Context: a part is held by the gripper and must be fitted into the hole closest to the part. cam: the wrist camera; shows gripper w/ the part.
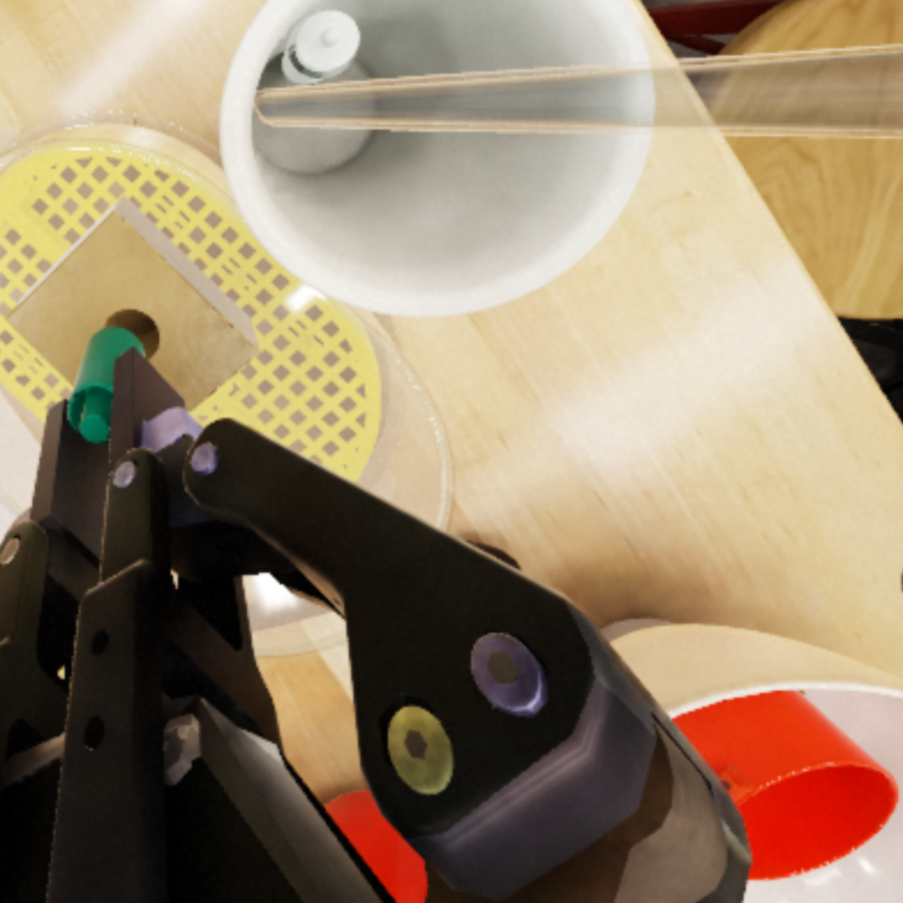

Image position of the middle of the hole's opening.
[130, 336]

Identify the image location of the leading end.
[115, 355]

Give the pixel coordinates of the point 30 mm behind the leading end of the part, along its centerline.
[98, 414]

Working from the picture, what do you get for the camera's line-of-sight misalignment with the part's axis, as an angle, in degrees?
29°

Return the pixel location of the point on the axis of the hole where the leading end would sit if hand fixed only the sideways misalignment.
[125, 359]

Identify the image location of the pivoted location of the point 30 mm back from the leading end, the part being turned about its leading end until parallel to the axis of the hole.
[99, 413]

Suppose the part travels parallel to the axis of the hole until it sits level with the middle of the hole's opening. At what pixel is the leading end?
[121, 333]

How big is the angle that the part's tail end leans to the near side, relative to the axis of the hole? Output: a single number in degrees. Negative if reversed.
0

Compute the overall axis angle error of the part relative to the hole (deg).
1°
